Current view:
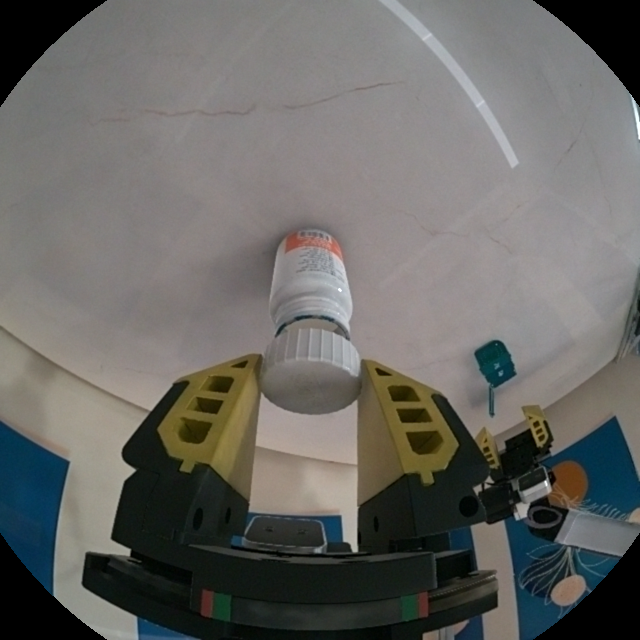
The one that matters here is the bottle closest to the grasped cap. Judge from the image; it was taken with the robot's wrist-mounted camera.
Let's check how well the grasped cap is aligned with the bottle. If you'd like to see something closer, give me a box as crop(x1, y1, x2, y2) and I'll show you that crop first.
crop(240, 280, 370, 410)
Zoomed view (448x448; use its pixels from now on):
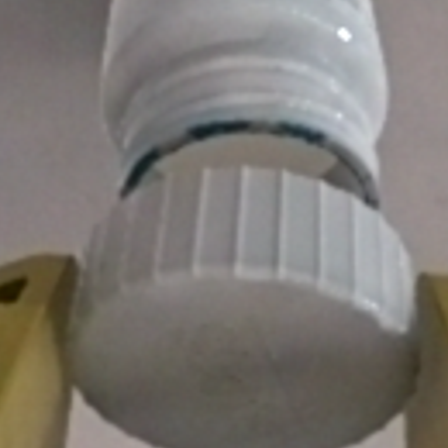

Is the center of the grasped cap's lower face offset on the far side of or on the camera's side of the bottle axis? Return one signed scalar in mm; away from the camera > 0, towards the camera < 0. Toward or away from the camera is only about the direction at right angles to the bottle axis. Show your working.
Leading end at [246, 285], bottle at [248, 216]
Gap along the axis ≈ 11.7 mm
Pushed straight on, it lands at [243, 214]
Its miss has a component of 1.6 px towards the camera
Scale that way ≈ 4.75 px/mm
Offset = 1.6 / 4.75 = 0.3 mm
Final answer: -0.3

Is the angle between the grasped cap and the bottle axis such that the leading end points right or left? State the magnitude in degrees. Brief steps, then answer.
Leading end at [246, 285]
10 mm back along its center line: [242, 349]
If it were straight, that would be at [249, 352]
The difference has a component of 6.6 px left
At about 8.35 px/mm, that's 6.6 / 8.35 = 0.8 mm
Its back end leans asin(0.8 / 10) = 5° that way, so its leading end points right
Final answer: 5° right

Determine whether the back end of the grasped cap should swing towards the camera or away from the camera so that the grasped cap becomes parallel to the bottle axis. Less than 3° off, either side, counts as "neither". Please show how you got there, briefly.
Leading end at [246, 285]
10 mm back along its center line: [242, 349]
If it were straight, that would be at [249, 352]
The difference has a component of 3.0 px towards the camera
At about 4.31 px/mm, that's 3.0 / 4.31 = 0.7 mm
Its back end leans asin(0.7 / 10) = 4° that way, so its leading end points away from the camera
Final answer: away
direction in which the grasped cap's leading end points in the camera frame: [0.03, -0.66, 0.75]
